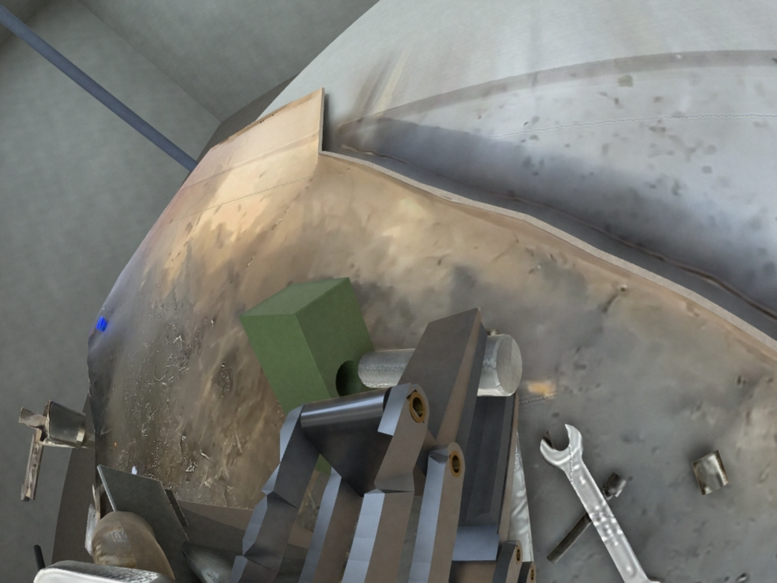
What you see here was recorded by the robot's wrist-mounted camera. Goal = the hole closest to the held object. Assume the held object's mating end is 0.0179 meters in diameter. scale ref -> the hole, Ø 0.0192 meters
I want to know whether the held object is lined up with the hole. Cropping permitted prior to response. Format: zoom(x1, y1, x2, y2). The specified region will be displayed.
zoom(320, 310, 450, 440)
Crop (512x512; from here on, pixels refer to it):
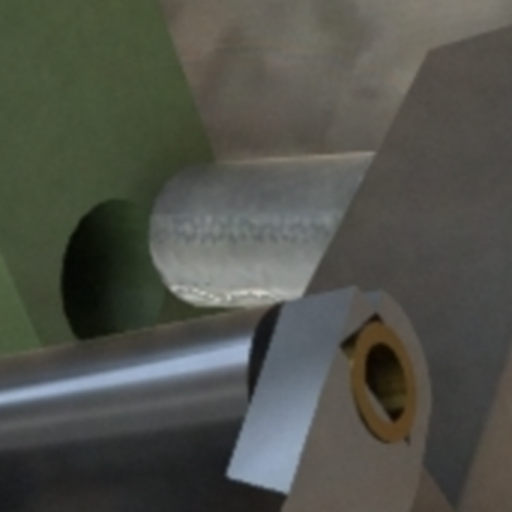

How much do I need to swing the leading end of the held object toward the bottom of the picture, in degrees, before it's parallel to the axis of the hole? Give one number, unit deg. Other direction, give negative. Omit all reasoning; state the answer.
-3

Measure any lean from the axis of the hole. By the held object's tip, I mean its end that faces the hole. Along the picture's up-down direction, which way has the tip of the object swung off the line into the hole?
Downward

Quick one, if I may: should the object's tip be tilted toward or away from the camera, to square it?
Toward

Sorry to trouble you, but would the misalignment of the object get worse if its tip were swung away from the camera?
Yes

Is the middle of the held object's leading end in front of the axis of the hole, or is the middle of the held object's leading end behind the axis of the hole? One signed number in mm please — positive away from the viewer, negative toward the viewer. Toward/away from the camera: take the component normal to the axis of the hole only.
+11.0

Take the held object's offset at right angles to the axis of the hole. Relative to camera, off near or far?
Far
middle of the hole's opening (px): [115, 277]
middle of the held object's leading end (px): [200, 235]
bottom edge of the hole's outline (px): [109, 357]
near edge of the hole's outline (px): [60, 273]
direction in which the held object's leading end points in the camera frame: [-0.71, 0.15, 0.69]
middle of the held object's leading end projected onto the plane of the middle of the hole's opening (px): [177, 233]
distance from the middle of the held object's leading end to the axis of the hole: 12.6 mm
